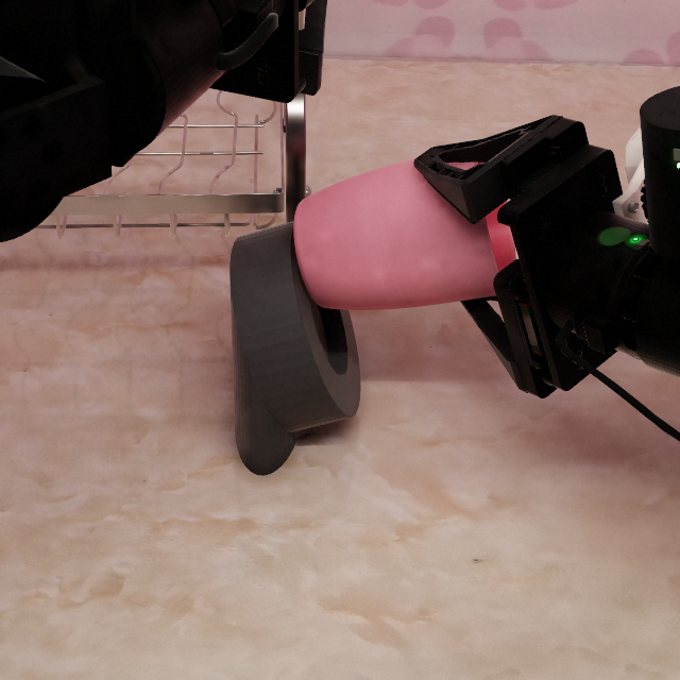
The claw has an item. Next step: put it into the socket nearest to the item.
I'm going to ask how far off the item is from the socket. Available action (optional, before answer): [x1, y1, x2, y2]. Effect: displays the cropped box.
[230, 110, 640, 520]
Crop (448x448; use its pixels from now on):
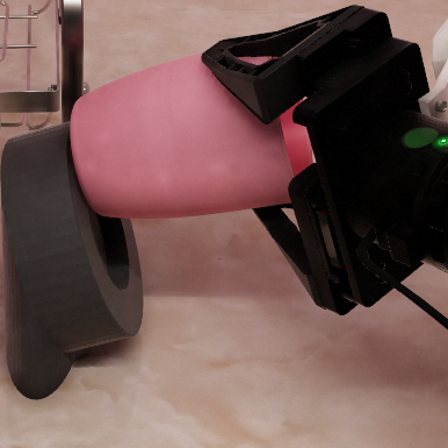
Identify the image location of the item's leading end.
(87, 157)
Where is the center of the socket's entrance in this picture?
(107, 227)
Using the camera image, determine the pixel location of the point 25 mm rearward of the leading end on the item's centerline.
(137, 147)
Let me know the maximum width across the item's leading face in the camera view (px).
116
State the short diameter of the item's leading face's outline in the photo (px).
32
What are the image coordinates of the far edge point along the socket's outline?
(121, 222)
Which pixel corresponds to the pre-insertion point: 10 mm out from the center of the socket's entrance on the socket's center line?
(126, 222)
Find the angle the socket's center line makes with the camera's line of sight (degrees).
76
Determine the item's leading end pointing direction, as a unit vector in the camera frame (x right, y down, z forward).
[-0.95, 0.17, 0.27]
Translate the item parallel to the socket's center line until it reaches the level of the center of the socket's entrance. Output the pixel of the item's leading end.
(81, 159)
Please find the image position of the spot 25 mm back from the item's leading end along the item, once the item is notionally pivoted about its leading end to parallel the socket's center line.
(136, 144)
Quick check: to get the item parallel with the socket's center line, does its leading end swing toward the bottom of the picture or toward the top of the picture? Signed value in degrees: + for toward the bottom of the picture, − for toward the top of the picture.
4
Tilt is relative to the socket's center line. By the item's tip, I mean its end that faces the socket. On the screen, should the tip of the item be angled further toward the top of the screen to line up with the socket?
No
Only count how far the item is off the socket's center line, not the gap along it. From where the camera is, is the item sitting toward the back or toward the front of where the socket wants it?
front
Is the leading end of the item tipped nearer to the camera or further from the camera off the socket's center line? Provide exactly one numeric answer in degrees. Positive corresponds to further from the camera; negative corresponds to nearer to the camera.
3
